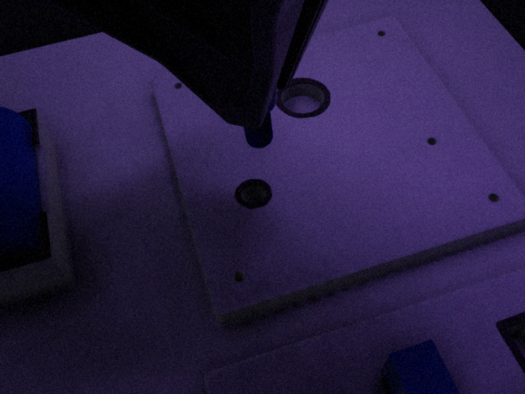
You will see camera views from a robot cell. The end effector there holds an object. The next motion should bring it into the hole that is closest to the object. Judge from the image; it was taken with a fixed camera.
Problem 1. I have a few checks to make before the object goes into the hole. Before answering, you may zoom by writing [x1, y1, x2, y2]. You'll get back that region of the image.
[200, 90, 330, 220]
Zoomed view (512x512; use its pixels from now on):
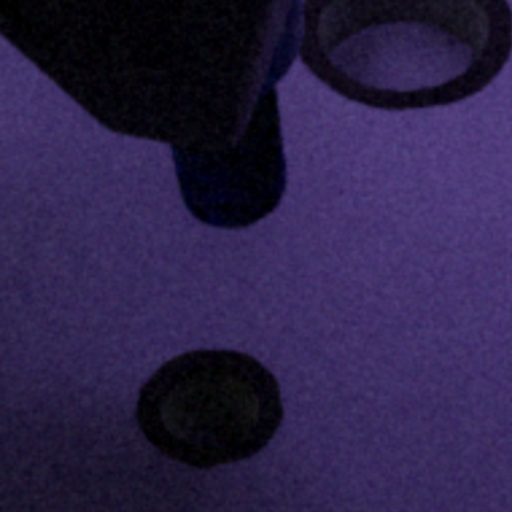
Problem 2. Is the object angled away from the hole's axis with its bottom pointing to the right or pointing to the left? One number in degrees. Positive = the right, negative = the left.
2
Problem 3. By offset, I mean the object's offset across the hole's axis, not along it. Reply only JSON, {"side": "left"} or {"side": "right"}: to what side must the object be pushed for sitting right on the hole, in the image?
{"side": "left"}
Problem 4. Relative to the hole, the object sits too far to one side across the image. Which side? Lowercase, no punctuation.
right
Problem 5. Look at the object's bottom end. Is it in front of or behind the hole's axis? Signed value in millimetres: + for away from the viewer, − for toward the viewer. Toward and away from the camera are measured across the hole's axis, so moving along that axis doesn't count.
1.0
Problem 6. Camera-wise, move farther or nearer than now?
Nearer
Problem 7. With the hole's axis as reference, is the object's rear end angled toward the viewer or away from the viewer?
toward
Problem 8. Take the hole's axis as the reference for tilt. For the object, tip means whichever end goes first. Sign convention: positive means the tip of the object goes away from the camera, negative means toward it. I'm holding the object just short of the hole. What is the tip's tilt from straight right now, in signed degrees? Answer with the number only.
9
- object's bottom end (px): (233, 184)
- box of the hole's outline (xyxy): [160, 366, 258, 447]
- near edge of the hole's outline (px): (213, 447)
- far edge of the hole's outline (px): (206, 365)
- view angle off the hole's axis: 34°
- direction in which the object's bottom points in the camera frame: [0.08, 0.41, 0.91]
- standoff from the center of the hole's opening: 28.7 mm
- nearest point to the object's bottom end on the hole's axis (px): (186, 199)
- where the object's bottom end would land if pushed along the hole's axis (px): (250, 393)
